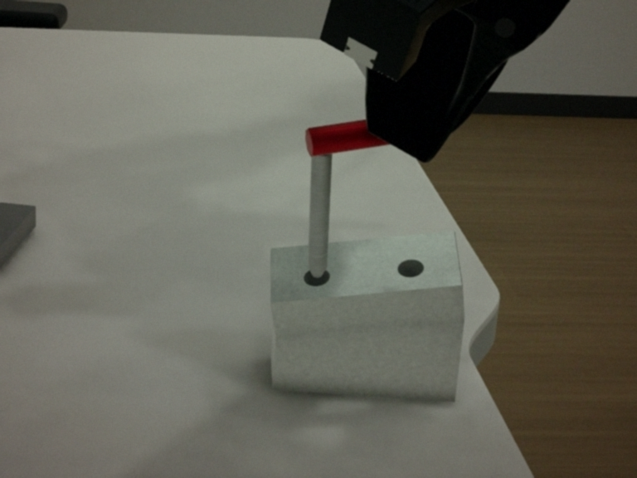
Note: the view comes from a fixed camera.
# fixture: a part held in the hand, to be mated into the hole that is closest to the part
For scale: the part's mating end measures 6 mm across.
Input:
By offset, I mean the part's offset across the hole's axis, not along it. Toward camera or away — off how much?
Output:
5.2 mm toward the camera.
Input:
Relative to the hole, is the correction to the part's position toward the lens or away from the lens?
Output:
Away from the lens
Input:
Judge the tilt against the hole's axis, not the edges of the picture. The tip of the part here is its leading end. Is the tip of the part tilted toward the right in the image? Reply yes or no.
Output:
no
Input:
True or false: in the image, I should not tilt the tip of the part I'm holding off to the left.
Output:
True
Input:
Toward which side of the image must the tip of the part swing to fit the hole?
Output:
Right
